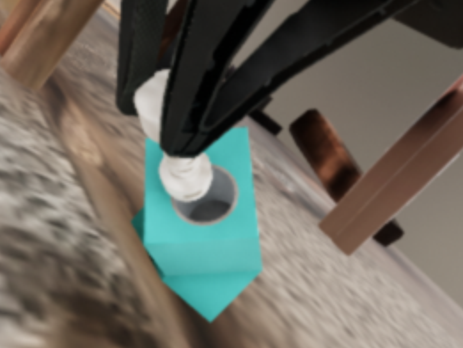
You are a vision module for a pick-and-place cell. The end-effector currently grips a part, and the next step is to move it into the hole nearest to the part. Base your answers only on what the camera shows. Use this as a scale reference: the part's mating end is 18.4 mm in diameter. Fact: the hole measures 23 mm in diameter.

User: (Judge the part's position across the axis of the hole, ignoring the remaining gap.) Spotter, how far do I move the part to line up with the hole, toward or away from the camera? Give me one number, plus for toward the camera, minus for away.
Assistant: +4.7 mm
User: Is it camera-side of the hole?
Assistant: No.
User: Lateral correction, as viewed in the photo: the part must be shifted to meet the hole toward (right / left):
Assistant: Right
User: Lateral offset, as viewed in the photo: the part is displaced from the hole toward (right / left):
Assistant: Left
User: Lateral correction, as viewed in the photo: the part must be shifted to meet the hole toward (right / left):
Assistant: Right
